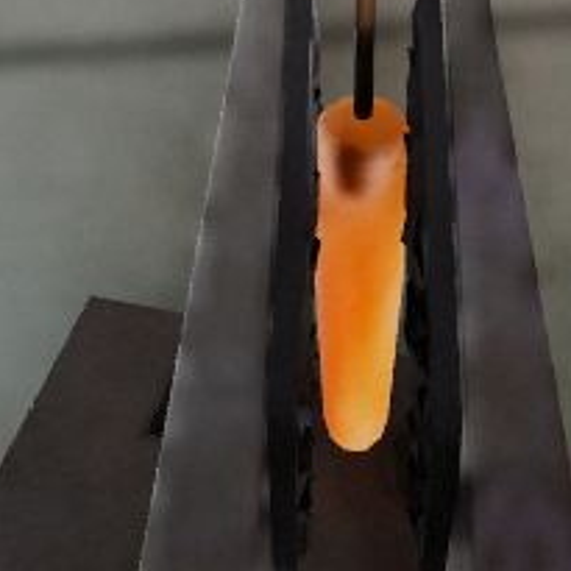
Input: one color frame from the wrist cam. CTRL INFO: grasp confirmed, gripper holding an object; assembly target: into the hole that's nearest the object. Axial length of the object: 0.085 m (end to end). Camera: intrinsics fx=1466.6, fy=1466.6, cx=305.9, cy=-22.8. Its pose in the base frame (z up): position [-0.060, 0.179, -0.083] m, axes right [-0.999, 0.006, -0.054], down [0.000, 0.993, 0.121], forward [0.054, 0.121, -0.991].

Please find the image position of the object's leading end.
(355, 432)
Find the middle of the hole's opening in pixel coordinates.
(440, 463)
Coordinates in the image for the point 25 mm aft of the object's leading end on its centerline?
(359, 275)
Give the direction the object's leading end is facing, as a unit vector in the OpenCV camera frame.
[0.00, 0.82, 0.57]
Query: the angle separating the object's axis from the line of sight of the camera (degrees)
38
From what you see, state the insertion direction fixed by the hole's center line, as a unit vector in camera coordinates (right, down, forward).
[0.08, 0.80, 0.59]
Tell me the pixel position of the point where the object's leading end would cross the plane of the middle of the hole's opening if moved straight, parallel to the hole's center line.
(356, 446)
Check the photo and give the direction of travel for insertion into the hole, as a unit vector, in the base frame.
[-0.04, 0.87, -0.50]
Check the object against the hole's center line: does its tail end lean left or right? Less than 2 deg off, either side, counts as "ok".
Right
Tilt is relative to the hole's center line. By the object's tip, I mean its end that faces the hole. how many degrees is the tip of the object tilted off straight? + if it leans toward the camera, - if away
+2°
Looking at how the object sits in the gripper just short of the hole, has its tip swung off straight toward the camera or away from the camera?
Its tip has swung 2° toward the camera.
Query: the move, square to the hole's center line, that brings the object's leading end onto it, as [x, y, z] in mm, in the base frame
[-9.4, 0.8, 2.2]
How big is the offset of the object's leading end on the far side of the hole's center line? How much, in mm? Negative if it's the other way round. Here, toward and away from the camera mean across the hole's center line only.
3
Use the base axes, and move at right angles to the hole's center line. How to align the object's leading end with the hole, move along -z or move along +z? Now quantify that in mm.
2 mm +z
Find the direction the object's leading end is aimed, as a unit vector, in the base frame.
[0.03, 0.88, -0.47]
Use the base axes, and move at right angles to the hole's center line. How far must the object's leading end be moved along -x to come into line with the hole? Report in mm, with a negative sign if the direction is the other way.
9
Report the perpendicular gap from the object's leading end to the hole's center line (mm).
10
